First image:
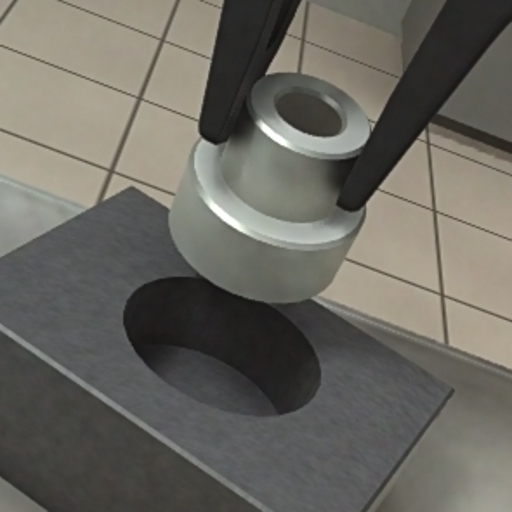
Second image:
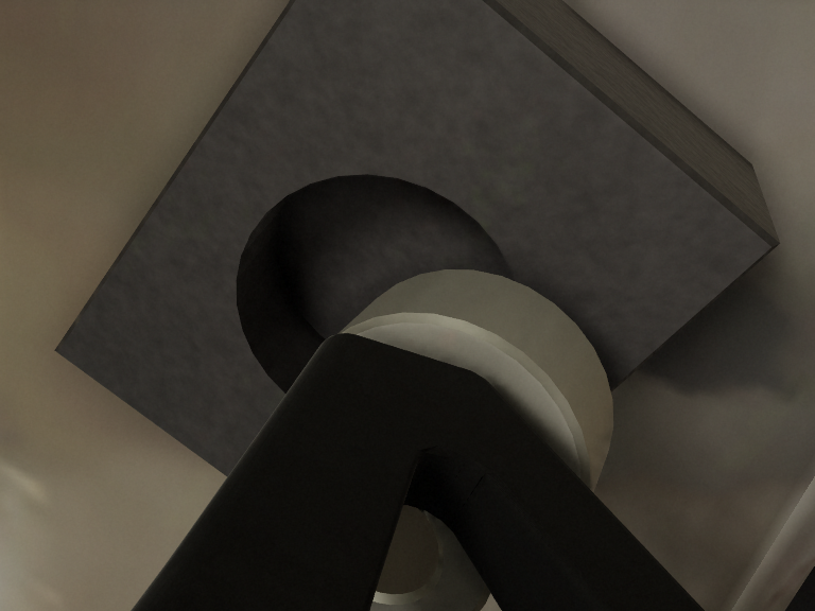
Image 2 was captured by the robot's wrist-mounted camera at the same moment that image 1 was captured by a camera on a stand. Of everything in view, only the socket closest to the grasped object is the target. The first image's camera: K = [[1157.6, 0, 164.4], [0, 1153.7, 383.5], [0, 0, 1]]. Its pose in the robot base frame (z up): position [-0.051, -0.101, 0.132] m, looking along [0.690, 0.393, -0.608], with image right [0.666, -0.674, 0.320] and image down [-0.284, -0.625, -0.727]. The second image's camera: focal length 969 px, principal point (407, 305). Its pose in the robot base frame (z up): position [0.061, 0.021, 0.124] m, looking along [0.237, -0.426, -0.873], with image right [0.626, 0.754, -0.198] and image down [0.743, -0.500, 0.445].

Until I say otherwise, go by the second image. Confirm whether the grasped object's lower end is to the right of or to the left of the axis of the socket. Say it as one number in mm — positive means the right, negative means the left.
+13
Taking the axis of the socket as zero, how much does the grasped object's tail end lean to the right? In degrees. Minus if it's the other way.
-10
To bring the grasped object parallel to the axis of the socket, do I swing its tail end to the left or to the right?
right
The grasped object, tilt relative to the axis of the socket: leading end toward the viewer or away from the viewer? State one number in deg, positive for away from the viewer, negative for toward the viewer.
+1
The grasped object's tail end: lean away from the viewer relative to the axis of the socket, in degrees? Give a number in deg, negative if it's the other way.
-1
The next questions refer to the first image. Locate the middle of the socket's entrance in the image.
(223, 342)
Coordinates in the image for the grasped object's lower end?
(254, 237)
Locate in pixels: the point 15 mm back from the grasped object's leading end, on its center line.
(285, 167)
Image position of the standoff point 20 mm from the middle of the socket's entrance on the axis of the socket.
(270, 243)
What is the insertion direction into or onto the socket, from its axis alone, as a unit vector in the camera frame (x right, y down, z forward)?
[-0.32, 0.73, 0.61]
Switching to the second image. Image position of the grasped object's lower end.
(471, 402)
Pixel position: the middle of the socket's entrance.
(375, 313)
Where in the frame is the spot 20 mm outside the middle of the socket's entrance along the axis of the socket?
(329, 405)
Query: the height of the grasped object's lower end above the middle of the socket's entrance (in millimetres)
13
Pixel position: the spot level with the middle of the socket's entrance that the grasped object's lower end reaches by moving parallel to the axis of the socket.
(487, 344)
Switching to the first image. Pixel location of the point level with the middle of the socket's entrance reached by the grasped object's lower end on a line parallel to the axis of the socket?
(227, 296)
